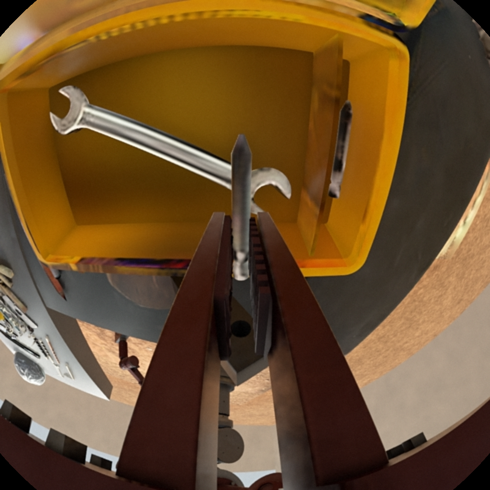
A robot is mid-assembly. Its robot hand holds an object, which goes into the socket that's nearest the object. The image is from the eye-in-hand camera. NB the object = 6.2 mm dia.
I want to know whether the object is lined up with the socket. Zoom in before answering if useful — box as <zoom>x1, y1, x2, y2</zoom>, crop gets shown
<zoom>180, 190, 350, 360</zoom>
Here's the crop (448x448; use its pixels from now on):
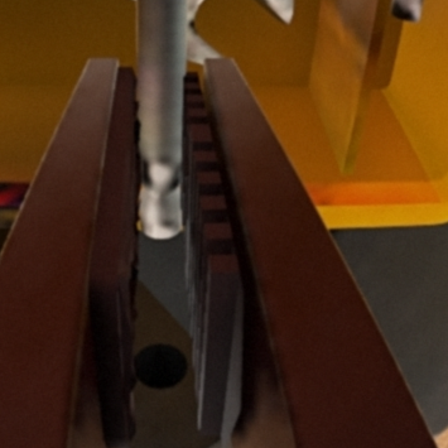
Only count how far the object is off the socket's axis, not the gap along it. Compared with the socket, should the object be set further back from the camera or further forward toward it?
Further forward
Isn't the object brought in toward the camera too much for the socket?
No
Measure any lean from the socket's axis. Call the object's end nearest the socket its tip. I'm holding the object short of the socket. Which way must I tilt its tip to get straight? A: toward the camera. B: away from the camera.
B
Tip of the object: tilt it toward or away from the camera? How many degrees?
Away, 3°
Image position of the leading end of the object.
[161, 226]
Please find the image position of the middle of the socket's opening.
[160, 365]
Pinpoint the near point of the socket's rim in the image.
[160, 388]
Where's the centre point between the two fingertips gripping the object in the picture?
[161, 135]
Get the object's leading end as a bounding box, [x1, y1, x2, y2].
[140, 214, 181, 240]
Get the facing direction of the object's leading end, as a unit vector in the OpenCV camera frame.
[-0.01, 0.85, 0.52]
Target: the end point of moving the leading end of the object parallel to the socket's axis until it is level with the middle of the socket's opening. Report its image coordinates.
[160, 344]
